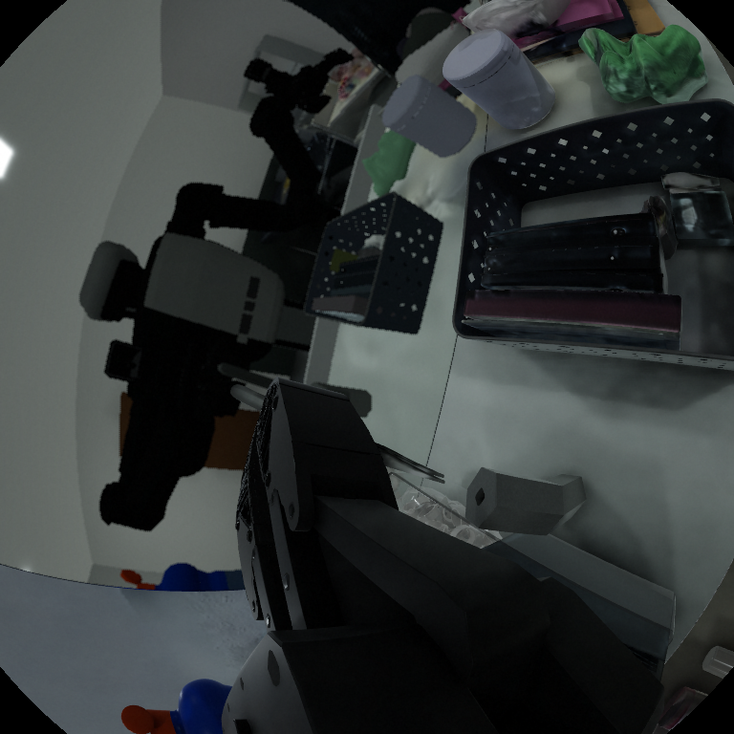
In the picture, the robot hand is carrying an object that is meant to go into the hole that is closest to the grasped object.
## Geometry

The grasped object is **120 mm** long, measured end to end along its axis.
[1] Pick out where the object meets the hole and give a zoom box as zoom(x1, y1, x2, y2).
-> zoom(400, 430, 520, 550)
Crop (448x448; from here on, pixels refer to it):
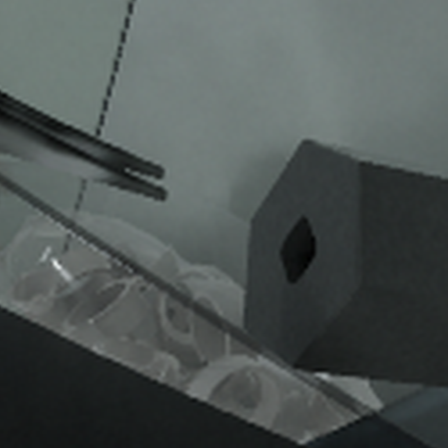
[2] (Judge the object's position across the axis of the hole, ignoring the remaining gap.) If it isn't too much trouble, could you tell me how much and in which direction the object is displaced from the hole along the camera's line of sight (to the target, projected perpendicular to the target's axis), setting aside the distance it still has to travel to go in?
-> 8.6 mm away from the camera
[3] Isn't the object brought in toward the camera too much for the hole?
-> No
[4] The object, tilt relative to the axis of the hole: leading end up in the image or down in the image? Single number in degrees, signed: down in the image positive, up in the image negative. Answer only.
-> 7
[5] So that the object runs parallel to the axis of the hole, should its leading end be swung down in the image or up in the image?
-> Up
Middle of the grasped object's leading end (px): (163, 184)
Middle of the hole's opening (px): (298, 250)
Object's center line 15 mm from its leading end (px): (71, 150)
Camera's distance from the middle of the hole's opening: 17.9 cm
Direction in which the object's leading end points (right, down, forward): [0.91, 0.40, 0.05]
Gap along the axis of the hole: 19.1 mm
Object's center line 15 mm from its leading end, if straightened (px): (67, 162)
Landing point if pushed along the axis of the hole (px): (278, 208)
